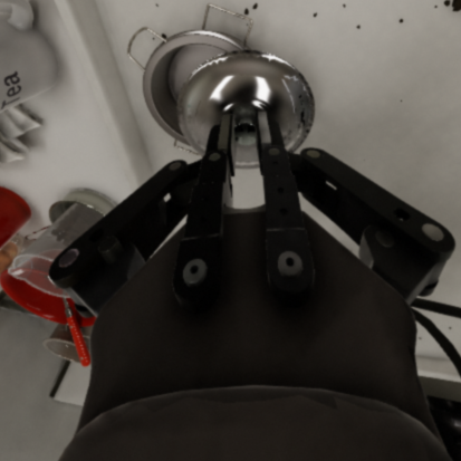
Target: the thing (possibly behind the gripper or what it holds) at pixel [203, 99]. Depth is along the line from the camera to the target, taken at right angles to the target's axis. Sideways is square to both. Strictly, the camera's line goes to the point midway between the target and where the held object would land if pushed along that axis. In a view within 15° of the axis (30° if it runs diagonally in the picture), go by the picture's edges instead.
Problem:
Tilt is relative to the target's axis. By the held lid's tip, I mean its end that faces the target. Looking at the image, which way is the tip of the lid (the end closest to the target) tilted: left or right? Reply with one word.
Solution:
left

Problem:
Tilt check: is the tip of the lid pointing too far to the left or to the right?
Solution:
left

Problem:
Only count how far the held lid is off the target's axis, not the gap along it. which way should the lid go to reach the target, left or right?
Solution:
left
